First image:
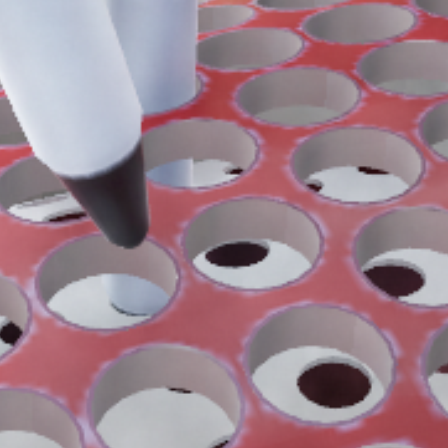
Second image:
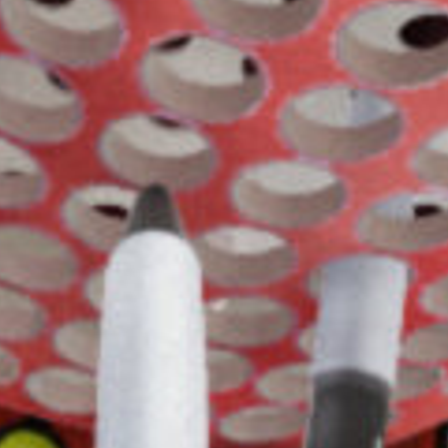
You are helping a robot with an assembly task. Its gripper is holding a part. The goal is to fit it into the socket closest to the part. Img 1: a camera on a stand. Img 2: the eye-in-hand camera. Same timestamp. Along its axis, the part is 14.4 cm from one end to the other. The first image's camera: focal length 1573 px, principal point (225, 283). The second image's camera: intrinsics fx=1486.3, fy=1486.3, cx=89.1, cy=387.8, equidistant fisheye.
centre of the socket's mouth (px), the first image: (109, 280)
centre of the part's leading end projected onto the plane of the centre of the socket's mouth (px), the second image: (158, 170)
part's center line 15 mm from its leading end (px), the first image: (81, 114)
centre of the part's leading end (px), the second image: (154, 191)
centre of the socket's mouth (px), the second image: (156, 153)

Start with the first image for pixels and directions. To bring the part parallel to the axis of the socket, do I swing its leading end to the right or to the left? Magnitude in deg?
left, 15.6 degrees

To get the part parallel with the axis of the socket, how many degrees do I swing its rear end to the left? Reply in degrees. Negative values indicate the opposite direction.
-15.6
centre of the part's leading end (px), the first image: (132, 240)

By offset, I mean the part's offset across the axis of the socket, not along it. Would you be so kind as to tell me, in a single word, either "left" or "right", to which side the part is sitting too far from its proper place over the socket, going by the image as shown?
right

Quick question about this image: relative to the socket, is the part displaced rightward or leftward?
It's displaced rightward.

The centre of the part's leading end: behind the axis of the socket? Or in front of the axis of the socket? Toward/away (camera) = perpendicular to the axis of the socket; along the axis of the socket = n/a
behind
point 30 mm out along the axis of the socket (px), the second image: (109, 379)
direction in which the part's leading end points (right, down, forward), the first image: [0.26, 0.70, 0.66]
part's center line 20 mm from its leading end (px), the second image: (153, 314)
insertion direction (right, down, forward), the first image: [-0.01, 0.75, 0.66]
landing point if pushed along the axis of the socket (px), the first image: (133, 265)
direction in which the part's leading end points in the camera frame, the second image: [0.04, -0.74, 0.67]
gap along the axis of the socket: 3.1 mm
